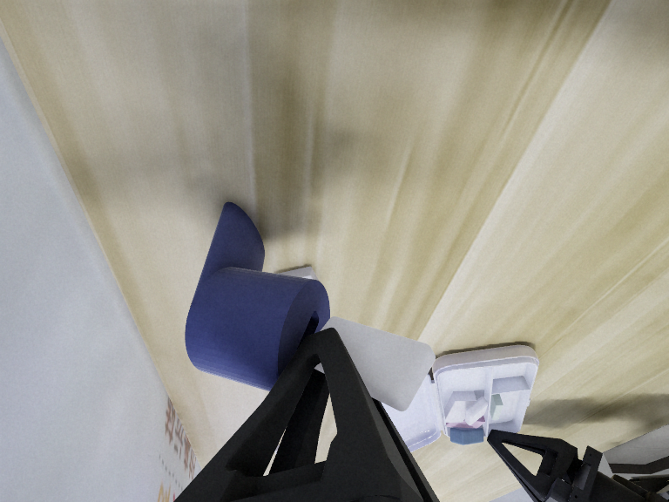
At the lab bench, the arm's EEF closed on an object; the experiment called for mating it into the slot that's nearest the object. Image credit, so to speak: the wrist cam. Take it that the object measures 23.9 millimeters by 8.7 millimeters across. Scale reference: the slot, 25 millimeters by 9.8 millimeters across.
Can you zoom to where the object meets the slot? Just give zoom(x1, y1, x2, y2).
zoom(220, 240, 440, 460)
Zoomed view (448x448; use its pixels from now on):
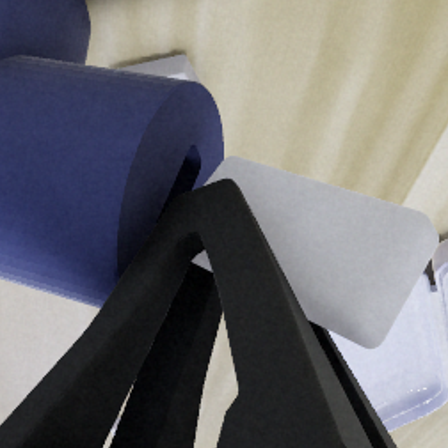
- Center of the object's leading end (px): (203,202)
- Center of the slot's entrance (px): (178,198)
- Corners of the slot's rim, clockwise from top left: (193,139), (203,163), (161,260), (149,238)
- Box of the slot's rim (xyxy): [149, 139, 203, 260]
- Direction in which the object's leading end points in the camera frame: [-0.66, -0.06, 0.75]
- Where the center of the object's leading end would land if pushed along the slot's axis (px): (177,197)

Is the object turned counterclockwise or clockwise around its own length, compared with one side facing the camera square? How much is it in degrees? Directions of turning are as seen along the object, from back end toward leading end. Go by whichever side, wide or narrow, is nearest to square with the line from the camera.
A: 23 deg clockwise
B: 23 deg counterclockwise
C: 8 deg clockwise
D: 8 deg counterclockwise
A

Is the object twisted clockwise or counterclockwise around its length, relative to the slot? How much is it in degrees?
2 deg clockwise

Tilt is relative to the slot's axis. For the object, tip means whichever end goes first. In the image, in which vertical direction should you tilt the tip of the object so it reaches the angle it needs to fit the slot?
Down

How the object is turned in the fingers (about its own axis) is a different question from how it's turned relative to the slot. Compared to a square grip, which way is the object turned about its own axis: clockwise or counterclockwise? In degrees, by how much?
1 deg clockwise

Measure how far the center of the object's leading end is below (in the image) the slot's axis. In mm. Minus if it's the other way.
-0.2

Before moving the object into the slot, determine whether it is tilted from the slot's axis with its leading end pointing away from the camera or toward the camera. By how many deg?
26 deg away
